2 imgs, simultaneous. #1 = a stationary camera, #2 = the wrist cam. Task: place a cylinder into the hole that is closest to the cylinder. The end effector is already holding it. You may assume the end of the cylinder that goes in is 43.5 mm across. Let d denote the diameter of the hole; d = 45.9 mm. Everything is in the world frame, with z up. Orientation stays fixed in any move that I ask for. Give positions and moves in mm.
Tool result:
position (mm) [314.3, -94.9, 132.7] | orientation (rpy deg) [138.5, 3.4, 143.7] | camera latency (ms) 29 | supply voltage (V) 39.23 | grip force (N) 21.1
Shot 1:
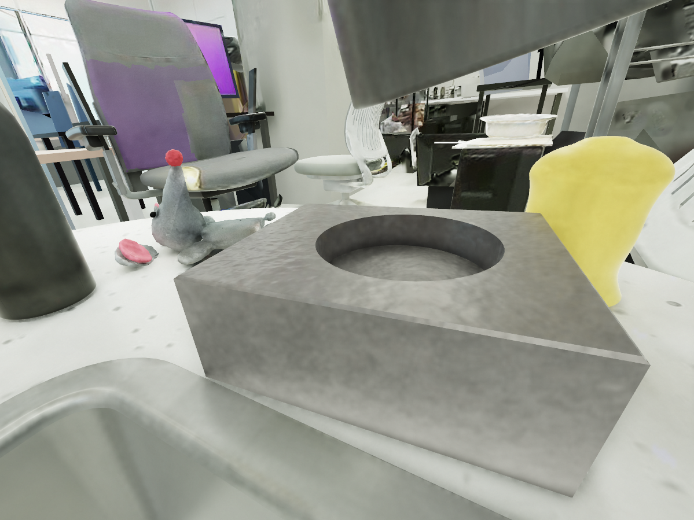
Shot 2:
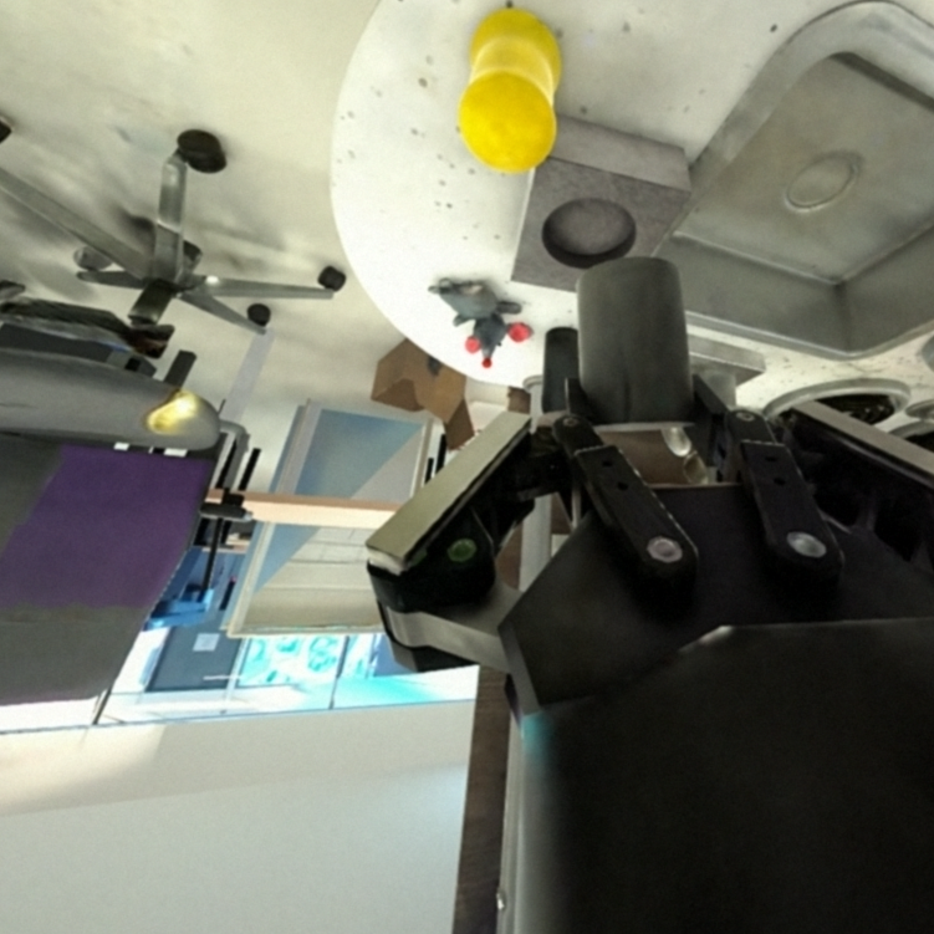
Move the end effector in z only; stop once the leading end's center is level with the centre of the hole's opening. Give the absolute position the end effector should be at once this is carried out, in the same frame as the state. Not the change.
[314.3, -94.9, 97.9]
